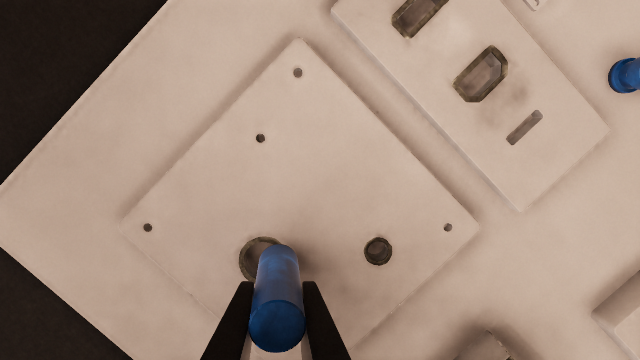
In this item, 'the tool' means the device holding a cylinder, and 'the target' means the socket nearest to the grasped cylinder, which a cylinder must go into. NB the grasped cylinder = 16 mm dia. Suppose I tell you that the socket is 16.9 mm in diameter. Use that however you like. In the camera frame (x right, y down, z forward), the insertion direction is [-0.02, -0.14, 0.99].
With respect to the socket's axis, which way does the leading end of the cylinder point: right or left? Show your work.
Leading end at (278, 262)
30 mm back along its center line: (278, 295)
If it were straight, that would be at (269, 295)
The difference has a component of 8.4 px right
At about 3.04 px/mm, that's 8.4 / 3.04 = 2.8 mm
Its back end leans asin(2.8 / 30) = 5° that way, so its leading end points left
So: left

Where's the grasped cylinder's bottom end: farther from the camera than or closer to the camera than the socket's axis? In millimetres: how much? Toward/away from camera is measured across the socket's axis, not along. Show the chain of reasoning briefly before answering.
Leading end at (278, 262), socket at (263, 261)
Gap along the axis ≈ 5.4 mm
Pushed straight in, it lands at (279, 257)
Its miss has a component of 8.6 px closer to the camera
Scale that way ≈ 2.24 px/mm
Offset = 8.6 / 2.24 = 3.8 mm
So: closer, 3.8 mm

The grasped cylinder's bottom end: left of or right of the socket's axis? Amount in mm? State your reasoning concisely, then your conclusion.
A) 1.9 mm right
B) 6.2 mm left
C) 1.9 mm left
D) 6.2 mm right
Leading end at (278, 262), socket at (263, 261)
Gap along the axis ≈ 5.4 mm
Pushed straight in, it lands at (279, 257)
Its miss has a component of 14.5 px right
Scale that way ≈ 2.34 px/mm
Offset = 14.5 / 2.34 = 6.2 mm
So: D
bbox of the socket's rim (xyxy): [243, 242, 283, 280]
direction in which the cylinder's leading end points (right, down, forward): [-0.11, -0.14, 0.98]
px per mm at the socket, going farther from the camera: 2.2
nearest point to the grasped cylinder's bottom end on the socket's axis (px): (261, 266)
